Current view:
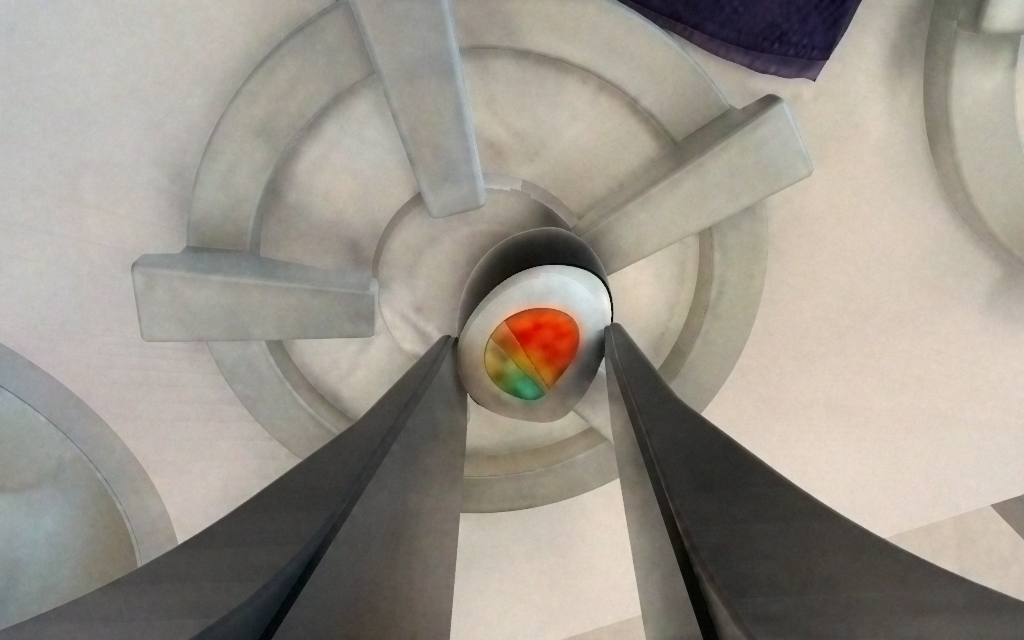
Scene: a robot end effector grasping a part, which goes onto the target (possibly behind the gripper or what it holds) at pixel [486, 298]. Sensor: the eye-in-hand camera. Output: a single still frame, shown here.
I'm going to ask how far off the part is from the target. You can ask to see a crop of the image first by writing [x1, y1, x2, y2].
[260, 50, 710, 500]
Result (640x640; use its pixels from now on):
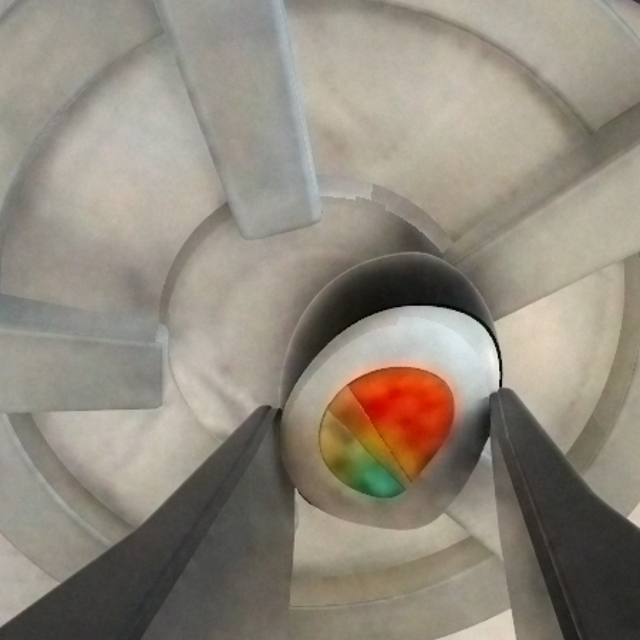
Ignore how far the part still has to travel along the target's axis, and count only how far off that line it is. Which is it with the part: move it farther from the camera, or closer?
Move it farther from the camera, 3 mm.
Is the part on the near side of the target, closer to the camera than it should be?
Yes
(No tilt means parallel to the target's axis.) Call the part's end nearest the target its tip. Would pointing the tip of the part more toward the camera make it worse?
No
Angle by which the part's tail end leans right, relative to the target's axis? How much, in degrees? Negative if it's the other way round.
-1
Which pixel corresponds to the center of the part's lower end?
(387, 363)
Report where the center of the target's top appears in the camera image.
(321, 354)
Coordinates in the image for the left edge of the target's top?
(207, 371)
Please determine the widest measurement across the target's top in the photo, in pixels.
228
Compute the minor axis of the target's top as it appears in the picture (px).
207
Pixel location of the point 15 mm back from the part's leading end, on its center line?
(394, 403)
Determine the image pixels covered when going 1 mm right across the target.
6.5
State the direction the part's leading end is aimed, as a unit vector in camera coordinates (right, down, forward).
[-0.03, -0.36, 0.93]
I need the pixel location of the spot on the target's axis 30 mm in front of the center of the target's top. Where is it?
(329, 450)
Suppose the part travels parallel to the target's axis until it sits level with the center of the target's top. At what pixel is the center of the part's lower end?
(379, 327)
